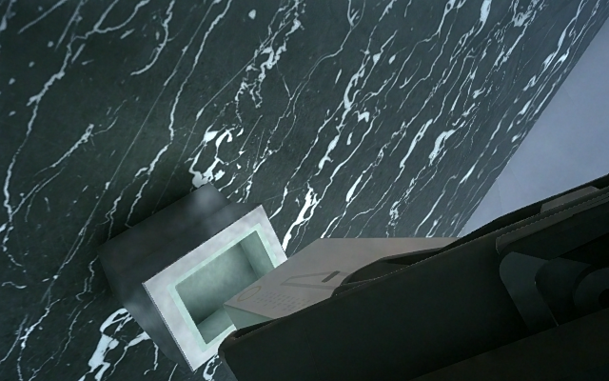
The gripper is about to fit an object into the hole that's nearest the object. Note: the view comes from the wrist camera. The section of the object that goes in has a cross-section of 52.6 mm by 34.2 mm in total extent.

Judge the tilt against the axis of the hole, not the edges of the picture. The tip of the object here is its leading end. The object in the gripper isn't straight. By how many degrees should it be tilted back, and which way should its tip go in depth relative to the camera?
10.0°, tip toward the camera
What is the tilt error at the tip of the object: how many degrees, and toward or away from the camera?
10.0° away from the camera
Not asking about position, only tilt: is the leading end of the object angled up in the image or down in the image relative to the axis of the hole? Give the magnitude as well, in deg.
down, 0.8°
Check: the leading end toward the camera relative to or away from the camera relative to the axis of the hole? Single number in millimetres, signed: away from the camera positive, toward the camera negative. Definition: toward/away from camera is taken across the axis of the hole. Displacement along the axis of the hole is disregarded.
-10
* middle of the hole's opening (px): [231, 285]
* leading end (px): [290, 303]
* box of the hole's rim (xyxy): [174, 229, 283, 344]
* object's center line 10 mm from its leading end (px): [300, 305]
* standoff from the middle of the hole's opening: 72 mm
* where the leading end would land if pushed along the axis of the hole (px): [215, 282]
